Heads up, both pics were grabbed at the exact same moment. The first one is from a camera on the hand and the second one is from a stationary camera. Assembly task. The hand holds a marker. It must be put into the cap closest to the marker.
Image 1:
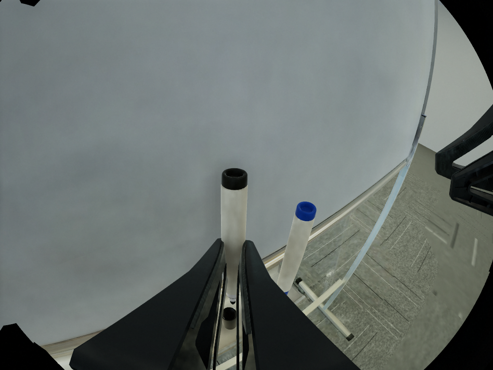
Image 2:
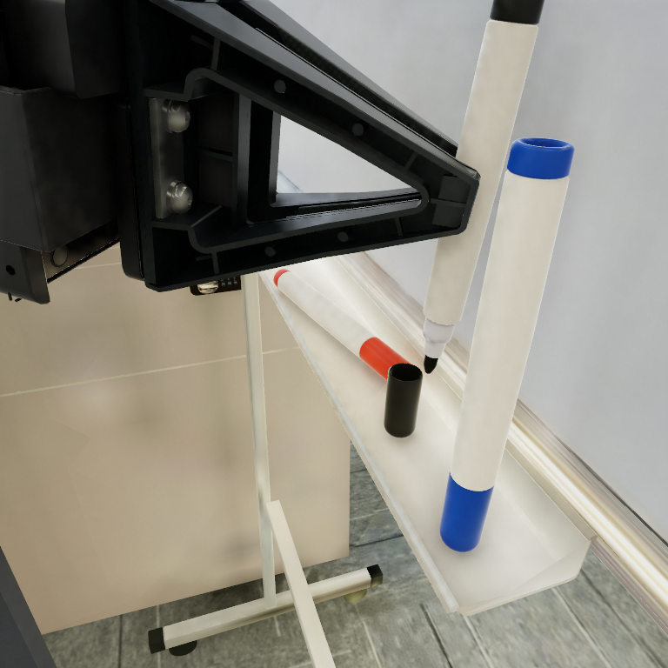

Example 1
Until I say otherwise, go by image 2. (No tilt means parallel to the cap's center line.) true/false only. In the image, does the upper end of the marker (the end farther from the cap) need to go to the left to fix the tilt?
true

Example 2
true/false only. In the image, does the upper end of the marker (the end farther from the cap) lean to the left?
false

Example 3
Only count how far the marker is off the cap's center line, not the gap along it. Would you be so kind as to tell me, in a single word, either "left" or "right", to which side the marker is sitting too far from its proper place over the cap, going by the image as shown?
right

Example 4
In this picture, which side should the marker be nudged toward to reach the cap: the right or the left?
It should be nudged toward the left.

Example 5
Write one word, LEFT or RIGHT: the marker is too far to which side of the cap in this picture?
RIGHT

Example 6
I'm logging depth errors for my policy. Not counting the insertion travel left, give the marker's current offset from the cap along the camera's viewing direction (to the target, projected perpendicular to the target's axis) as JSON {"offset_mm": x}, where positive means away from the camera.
{"offset_mm": -2.9}

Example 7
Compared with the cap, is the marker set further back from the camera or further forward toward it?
Further forward

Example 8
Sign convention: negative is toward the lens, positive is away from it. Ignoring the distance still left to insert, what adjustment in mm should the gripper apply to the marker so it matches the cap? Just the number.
2.9
